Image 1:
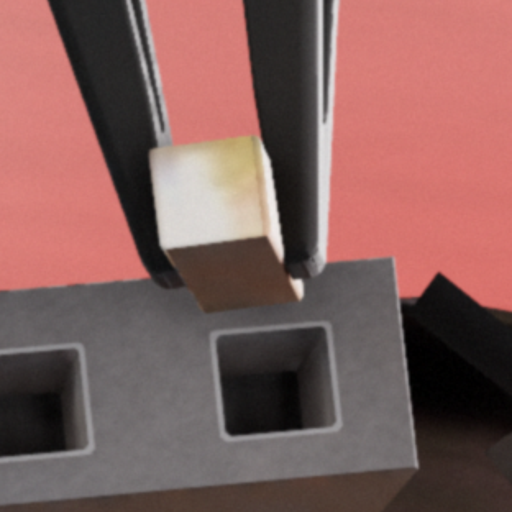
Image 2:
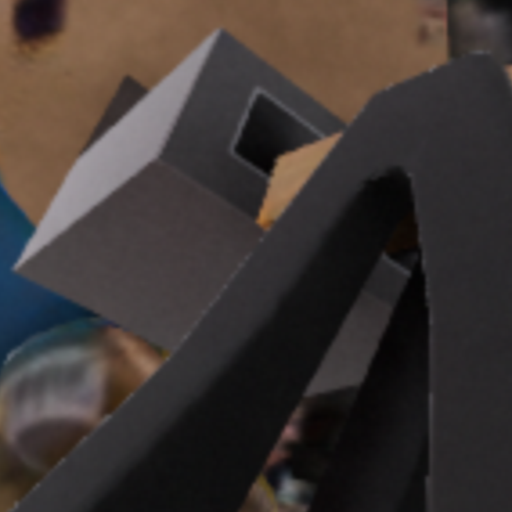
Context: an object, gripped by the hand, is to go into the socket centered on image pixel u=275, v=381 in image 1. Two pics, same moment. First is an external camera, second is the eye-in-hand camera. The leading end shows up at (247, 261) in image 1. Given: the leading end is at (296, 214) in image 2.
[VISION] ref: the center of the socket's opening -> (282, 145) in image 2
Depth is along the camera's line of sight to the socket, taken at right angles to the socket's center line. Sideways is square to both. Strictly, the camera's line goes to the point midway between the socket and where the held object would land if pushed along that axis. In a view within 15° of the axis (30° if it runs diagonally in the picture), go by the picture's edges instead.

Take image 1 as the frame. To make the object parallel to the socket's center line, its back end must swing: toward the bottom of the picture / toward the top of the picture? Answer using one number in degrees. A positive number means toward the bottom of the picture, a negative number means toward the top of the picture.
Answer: -2
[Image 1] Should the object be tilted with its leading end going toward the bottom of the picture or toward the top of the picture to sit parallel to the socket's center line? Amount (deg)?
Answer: 2° down
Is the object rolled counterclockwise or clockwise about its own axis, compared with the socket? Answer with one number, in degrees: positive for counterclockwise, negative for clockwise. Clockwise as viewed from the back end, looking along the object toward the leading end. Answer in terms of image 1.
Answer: 1
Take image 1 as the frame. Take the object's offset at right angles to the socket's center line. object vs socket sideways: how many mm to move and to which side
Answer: 3.7 mm, right
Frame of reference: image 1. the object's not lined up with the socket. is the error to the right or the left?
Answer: to the left
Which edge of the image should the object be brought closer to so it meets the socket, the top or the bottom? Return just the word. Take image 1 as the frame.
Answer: bottom
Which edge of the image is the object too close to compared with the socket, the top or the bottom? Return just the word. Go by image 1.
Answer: top
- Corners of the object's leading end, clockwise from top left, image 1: (190, 221), (293, 207), (304, 301), (201, 314)
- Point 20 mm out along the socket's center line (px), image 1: (296, 349)
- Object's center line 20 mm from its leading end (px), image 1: (232, 233)
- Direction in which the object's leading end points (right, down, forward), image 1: [0.05, 0.09, 0.99]
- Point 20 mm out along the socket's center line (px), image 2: (383, 79)
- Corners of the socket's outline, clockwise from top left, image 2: (258, 90), (325, 140), (305, 201), (232, 151)
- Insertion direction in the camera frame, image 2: [-0.65, 0.33, 0.68]
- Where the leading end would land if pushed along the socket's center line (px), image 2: (269, 228)
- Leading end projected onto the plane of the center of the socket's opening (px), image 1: (242, 271)
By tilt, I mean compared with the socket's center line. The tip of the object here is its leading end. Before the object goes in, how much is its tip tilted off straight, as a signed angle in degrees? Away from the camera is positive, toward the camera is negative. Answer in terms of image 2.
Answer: -7°
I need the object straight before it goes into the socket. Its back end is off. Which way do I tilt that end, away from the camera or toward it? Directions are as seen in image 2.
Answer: Toward the camera.
